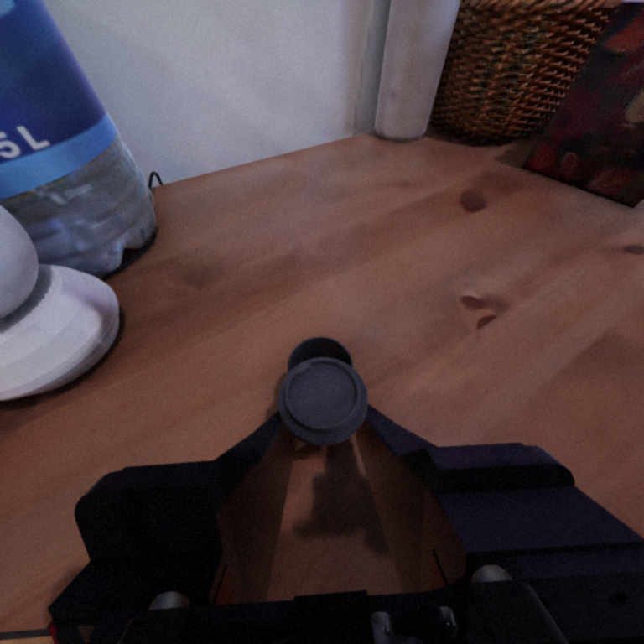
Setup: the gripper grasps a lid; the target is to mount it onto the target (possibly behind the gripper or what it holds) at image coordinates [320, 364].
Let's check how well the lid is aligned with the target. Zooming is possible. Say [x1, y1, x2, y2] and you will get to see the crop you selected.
[180, 280, 410, 510]
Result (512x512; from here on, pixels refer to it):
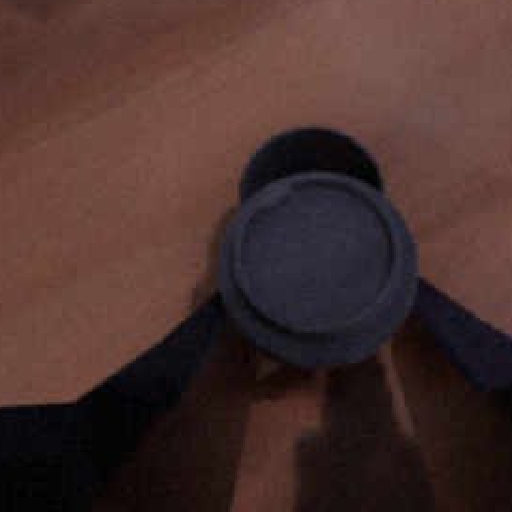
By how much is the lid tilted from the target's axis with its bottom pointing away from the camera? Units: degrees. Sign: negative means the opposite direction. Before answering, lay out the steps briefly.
If it were straight, the lid would be seen about 18° from end-on
It's seen about 23° from end-on
Its back end leans 23 - 18 = 5° further from the camera, so its bottom points nearer to the camera
Answer: -5
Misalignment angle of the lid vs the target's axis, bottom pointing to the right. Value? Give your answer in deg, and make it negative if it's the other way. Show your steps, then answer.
Bottom at (317, 263)
10 mm back along its center line: (316, 240)
If it were straight, that would be at (317, 245)
The difference has a component of 0.7 px to the left
At about 5.83 px/mm, that's 0.7 / 5.83 = 0.1 mm
Its back end leans asin(0.1 / 10) = 1° that way, so its bottom points to the right
Answer: 1
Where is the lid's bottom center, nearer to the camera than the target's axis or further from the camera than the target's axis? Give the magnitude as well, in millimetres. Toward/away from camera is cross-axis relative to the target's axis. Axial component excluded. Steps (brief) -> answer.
Bottom at (317, 263), target at (311, 188)
Gap along the axis ≈ 5.1 mm
Pushed straight on, it lands at (318, 272)
Its miss has a component of 83.5 px nearer to the camera
Scale that way ≈ 4.76 px/mm
Offset = 83.5 / 4.76 = 17.5 mm
Answer: 17.5 mm nearer
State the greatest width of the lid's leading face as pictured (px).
198
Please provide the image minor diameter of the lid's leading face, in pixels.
190
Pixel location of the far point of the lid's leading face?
(314, 178)
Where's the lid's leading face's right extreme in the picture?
(416, 258)
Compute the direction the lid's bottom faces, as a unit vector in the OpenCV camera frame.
[0.03, 0.63, 0.77]
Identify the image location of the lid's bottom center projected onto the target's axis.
(311, 178)
